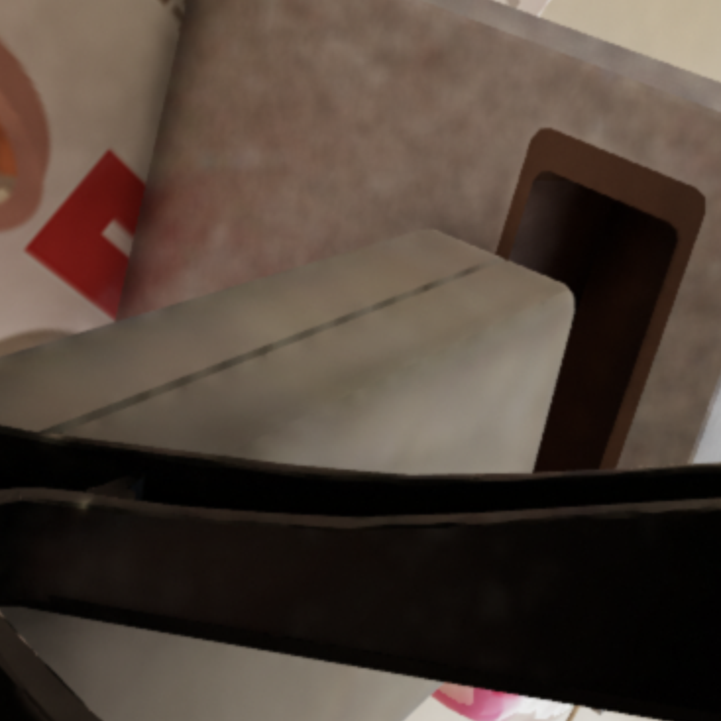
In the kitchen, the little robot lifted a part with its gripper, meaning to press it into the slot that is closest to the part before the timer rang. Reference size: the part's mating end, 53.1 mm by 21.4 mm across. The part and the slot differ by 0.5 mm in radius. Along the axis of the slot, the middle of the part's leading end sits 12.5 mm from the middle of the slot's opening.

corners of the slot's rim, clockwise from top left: (537, 166), (682, 228), (553, 598), (427, 520)

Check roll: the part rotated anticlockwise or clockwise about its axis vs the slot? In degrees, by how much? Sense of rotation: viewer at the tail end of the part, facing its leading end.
anticlockwise, 1 degree

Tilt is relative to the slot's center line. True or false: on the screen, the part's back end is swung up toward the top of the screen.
False

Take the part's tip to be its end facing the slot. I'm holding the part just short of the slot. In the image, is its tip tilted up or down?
Up

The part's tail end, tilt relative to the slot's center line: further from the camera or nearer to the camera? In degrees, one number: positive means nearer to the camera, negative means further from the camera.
0
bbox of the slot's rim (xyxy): [427, 166, 682, 598]
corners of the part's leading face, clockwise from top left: (437, 230), (584, 291), (494, 632), (366, 561)
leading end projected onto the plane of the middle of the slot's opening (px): (519, 419)
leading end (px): (467, 437)
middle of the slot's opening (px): (545, 384)

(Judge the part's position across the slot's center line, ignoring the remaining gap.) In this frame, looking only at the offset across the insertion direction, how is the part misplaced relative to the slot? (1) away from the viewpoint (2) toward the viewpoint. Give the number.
1
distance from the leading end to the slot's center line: 6.7 mm
